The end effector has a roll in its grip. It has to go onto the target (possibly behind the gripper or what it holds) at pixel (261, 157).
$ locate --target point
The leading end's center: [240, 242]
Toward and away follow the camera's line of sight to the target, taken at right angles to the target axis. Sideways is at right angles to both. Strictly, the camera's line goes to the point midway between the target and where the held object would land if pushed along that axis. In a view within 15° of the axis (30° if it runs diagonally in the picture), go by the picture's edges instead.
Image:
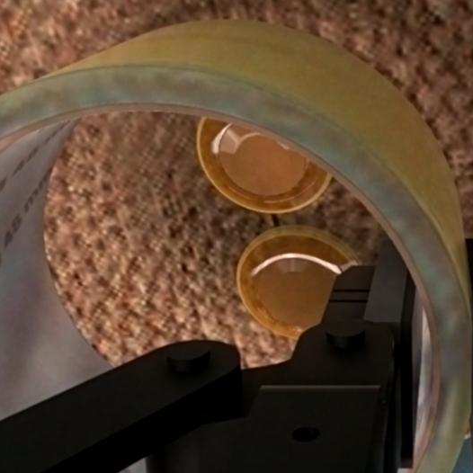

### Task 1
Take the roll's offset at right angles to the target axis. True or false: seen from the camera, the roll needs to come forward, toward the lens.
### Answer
True

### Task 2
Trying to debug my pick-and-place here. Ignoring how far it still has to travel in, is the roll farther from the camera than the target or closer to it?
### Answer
Farther

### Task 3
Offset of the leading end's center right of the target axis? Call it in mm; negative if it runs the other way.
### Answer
5.5

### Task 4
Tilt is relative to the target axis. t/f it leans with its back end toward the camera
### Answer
true

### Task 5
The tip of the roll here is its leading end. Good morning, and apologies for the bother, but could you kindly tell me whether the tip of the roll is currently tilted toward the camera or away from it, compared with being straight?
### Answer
Away
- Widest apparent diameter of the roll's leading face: 454 px
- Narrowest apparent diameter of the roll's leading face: 416 px
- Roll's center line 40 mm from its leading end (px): [187, 333]
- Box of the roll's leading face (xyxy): [12, 20, 461, 439]
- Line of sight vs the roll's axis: 24 degrees

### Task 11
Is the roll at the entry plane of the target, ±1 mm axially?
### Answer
No
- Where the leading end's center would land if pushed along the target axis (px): [263, 203]
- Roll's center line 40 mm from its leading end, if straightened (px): [164, 371]
